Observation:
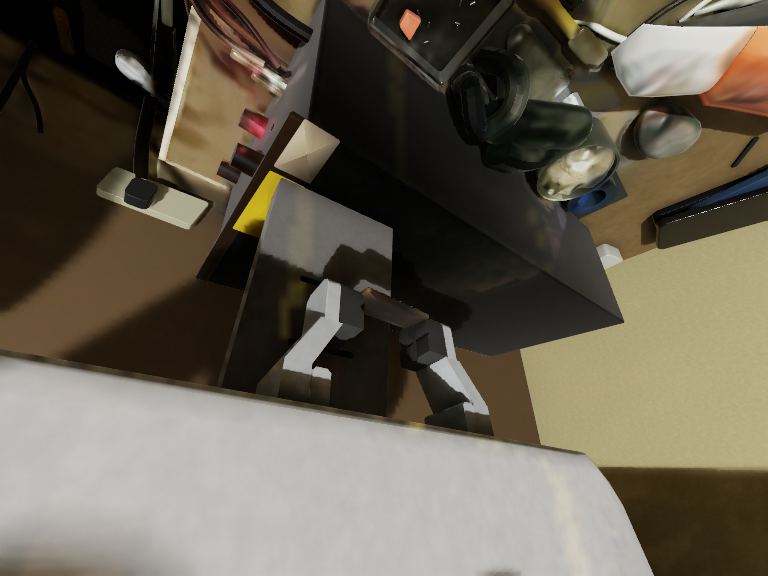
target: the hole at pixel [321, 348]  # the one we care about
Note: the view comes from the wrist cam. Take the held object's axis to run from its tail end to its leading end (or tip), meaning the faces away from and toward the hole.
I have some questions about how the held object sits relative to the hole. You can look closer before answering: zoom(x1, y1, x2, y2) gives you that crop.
zoom(230, 220, 460, 450)
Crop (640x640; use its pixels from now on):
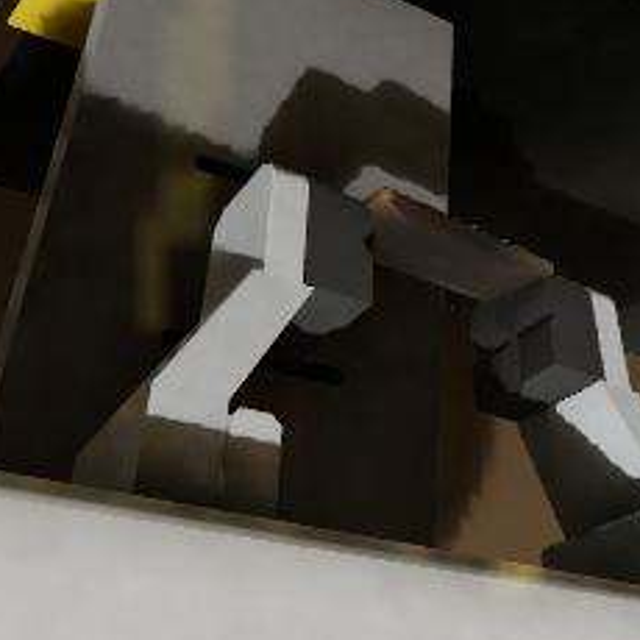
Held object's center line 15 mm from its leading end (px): [470, 233]

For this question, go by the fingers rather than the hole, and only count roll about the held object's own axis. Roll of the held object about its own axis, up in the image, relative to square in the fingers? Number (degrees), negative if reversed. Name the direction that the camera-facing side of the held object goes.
1

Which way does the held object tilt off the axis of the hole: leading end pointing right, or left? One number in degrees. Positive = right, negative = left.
-4

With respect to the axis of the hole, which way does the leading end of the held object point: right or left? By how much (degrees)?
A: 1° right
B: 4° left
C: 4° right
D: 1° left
B
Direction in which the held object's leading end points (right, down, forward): [-0.60, 0.39, 0.69]
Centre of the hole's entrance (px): [255, 358]
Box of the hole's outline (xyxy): [159, 327, 342, 386]
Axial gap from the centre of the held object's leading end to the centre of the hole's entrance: 30.4 mm
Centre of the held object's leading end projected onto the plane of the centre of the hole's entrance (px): [314, 327]

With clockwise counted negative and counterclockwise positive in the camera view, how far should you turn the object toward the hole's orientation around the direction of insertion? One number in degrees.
+2°

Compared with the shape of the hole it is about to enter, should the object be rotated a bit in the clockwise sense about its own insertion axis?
No

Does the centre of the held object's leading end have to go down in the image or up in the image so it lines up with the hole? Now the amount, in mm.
Down, 7.3 mm
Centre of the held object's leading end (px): [406, 269]
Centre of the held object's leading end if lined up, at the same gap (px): [343, 302]

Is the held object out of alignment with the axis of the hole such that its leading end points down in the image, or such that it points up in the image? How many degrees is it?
Down, 1°
